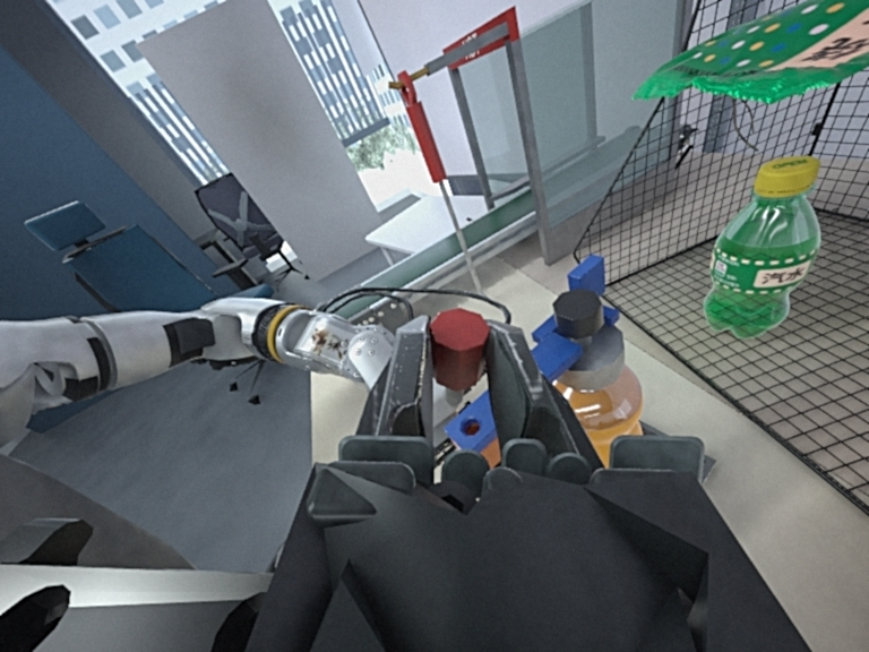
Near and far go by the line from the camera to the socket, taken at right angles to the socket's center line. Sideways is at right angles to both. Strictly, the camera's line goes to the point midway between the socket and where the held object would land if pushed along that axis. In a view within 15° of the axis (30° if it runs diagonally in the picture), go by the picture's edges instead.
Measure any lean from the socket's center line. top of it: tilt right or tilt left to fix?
left

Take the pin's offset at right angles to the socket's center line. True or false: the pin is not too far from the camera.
True

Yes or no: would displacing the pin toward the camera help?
No

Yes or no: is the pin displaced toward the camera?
Yes

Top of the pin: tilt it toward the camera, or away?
Away

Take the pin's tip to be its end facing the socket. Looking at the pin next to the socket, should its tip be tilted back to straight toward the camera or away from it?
Its tip should be tilted back toward the camera.
